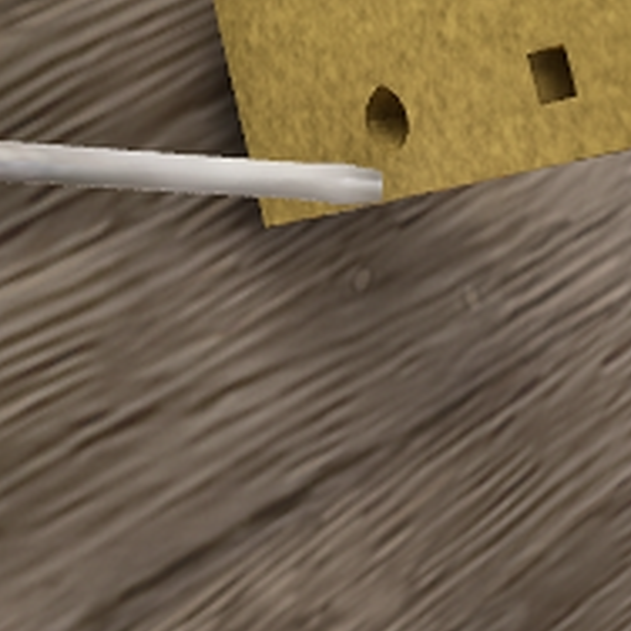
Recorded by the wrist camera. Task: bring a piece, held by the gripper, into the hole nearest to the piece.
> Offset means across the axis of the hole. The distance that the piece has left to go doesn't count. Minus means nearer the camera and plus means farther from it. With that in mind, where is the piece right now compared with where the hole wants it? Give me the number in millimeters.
+4.0 mm
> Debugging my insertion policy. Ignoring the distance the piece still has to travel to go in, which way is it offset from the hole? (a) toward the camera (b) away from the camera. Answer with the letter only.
b
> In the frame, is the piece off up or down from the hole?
down
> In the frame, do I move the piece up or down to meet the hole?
up
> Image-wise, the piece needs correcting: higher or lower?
Higher
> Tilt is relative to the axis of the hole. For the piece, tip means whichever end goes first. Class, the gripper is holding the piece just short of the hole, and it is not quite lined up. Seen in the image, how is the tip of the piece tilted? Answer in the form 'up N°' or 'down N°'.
down 12.5°
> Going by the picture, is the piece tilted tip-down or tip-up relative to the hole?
tip-down
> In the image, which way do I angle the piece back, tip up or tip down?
Tip up
